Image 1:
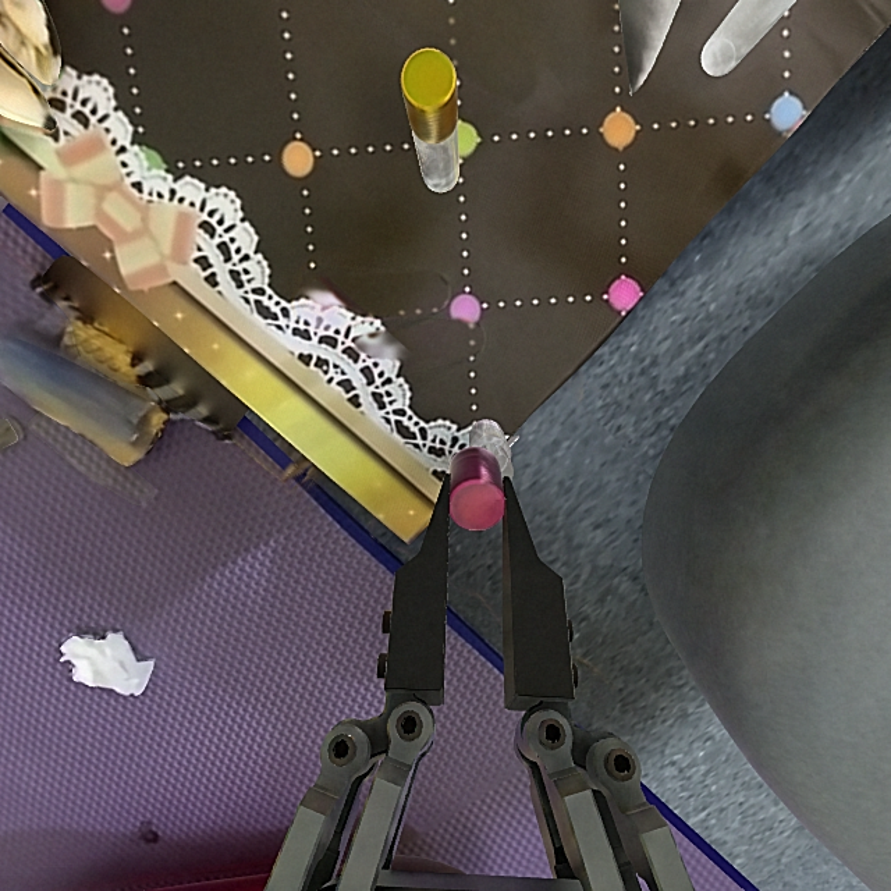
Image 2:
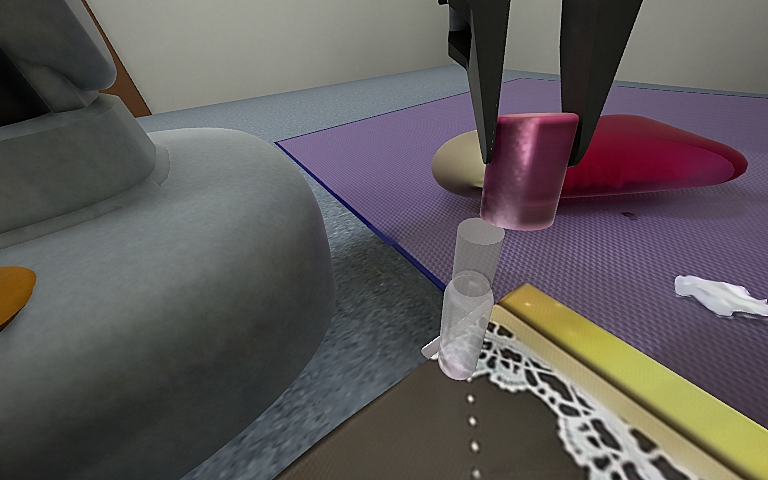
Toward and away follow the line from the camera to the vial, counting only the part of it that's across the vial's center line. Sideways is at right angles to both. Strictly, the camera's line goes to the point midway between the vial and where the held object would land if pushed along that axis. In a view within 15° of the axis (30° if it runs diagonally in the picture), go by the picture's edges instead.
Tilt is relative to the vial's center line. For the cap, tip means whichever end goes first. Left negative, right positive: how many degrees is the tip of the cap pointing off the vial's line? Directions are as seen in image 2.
3°

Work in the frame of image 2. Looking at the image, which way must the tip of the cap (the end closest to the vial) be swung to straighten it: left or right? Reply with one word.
left

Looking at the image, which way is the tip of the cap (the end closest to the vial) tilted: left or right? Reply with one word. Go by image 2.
right

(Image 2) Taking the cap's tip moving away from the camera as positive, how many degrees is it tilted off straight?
-13°

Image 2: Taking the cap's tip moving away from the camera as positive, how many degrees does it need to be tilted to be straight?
13°

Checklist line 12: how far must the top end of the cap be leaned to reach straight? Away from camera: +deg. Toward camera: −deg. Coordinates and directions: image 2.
-13°

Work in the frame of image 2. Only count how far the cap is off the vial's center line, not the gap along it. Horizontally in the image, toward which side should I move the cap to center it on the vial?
The left.

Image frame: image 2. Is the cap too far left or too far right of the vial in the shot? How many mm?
Right, 7.4 mm

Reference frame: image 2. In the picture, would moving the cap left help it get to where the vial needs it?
Yes
